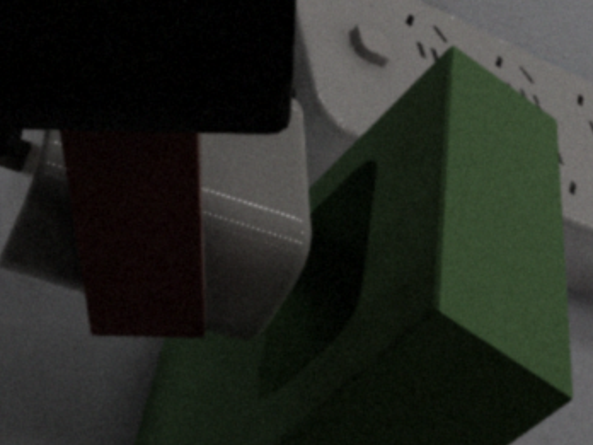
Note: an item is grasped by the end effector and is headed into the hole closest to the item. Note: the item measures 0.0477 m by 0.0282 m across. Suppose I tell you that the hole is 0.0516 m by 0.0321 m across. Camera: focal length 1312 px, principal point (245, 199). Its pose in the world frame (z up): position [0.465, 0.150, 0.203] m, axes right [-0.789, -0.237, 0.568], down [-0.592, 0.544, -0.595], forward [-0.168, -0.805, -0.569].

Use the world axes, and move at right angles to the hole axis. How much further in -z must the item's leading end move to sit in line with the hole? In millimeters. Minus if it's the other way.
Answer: 6.3
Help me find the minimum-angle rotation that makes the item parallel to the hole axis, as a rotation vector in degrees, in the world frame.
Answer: [1, -11, -10]
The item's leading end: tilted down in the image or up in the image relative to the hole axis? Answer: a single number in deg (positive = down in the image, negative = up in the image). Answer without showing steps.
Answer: -15
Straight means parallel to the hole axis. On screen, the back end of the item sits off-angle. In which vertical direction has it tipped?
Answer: Down
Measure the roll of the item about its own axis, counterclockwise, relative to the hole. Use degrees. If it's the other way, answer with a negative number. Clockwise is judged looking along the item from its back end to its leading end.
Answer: 2
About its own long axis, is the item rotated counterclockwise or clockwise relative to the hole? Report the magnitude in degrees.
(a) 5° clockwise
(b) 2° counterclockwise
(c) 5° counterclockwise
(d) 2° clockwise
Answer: b
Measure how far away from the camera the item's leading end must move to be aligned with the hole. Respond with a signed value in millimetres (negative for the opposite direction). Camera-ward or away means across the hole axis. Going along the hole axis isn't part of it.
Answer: 3.9
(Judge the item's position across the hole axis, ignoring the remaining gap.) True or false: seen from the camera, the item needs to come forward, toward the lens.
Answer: False
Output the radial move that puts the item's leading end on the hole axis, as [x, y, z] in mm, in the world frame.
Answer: [0.0, -0.2, -6.3]
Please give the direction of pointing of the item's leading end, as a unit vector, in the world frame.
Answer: [-0.94, -0.27, 0.19]
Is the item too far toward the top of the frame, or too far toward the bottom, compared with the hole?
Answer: Too far toward the top
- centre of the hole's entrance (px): (317, 274)
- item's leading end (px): (280, 218)
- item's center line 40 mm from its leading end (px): (75, 152)
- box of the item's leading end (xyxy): [249, 89, 318, 358]
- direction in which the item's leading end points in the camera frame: [0.92, 0.30, 0.27]
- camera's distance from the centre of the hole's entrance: 25.2 cm
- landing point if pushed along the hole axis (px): (337, 256)
